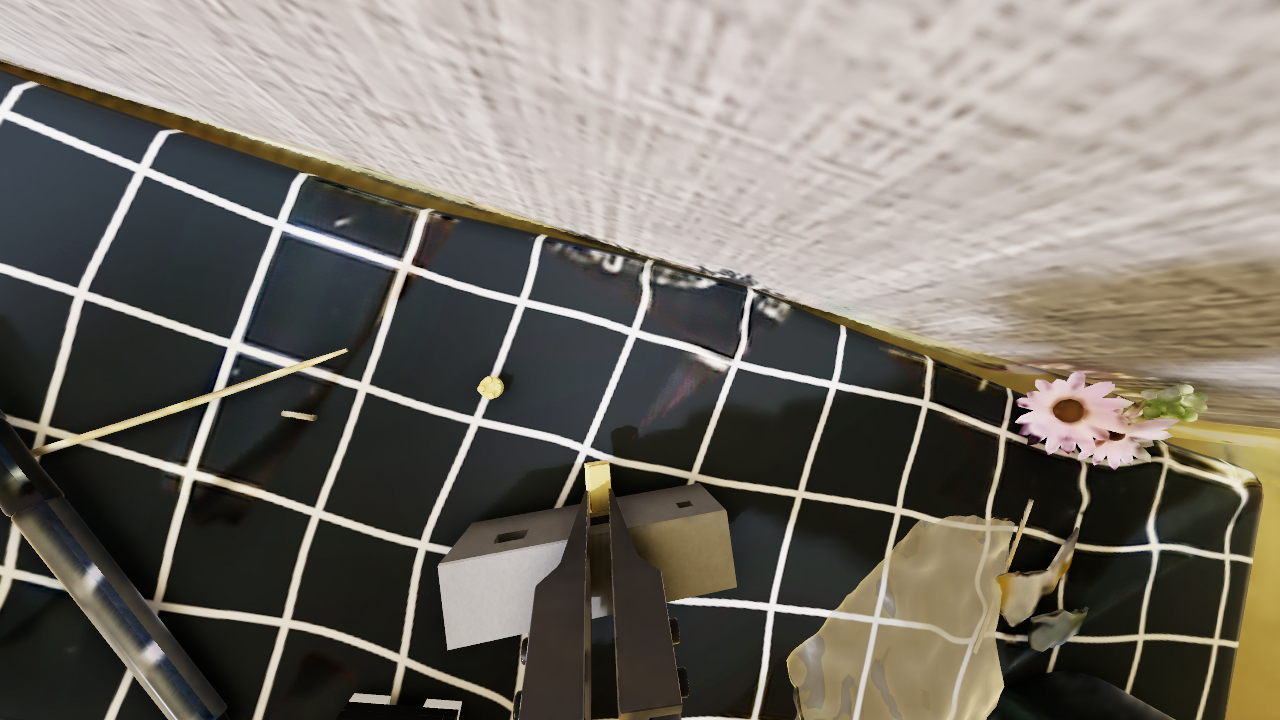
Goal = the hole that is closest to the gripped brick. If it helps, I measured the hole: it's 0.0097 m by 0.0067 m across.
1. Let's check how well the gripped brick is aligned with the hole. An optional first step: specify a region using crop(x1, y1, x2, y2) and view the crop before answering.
crop(550, 460, 650, 560)
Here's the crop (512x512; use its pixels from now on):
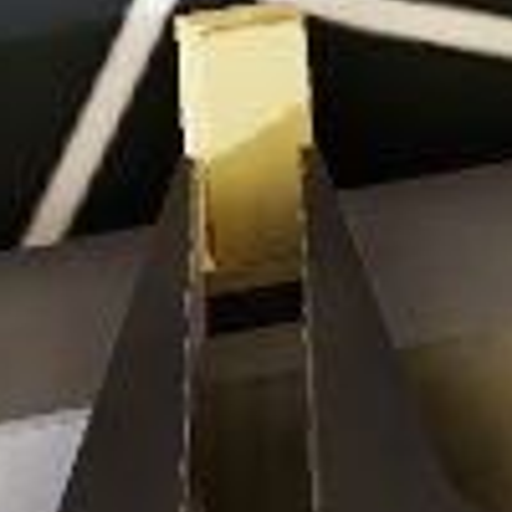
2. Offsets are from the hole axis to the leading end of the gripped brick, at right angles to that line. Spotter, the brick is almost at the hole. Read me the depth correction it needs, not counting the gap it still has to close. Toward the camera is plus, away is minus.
+4.0 mm
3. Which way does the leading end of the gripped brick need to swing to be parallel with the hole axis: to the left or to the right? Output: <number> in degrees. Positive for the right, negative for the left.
4
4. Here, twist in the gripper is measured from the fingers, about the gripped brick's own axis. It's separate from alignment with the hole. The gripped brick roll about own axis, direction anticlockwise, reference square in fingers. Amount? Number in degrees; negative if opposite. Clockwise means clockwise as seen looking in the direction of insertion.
16
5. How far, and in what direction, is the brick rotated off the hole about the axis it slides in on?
14 degrees counterclockwise
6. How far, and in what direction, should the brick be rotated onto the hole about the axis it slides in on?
14 degrees clockwise
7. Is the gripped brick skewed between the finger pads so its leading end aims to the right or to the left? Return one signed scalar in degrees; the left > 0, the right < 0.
0
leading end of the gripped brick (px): (257, 255)
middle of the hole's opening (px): (258, 307)
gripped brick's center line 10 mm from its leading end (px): (248, 99)
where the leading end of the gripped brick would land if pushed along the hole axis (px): (261, 282)
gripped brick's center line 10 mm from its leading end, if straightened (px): (237, 102)
